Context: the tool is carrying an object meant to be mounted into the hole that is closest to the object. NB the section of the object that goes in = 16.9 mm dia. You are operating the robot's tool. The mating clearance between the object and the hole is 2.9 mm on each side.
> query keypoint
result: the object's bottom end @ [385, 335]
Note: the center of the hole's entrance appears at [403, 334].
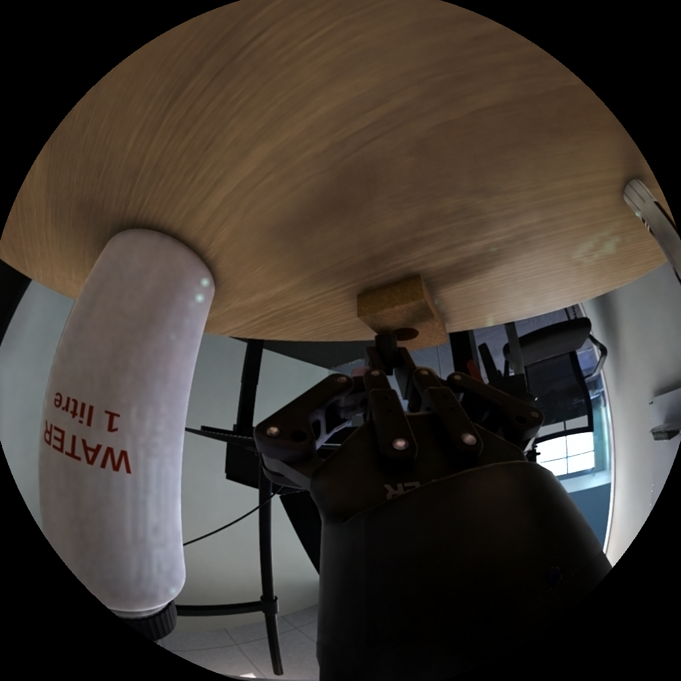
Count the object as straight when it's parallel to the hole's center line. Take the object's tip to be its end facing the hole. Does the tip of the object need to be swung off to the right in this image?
No.
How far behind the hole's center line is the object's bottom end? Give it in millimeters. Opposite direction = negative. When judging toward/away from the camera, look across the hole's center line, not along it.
-7.2
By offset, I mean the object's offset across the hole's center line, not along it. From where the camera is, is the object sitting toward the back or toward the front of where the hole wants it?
front
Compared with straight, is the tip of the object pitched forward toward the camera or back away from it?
The tip is pitched forward toward the camera.
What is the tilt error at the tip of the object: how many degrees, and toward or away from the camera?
14° toward the camera
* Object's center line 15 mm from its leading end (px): [385, 356]
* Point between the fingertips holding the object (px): [384, 359]
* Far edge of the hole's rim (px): [403, 340]
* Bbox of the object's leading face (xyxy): [374, 333, 396, 337]
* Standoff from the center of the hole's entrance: 3.1 mm
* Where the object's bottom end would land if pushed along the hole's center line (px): [385, 331]
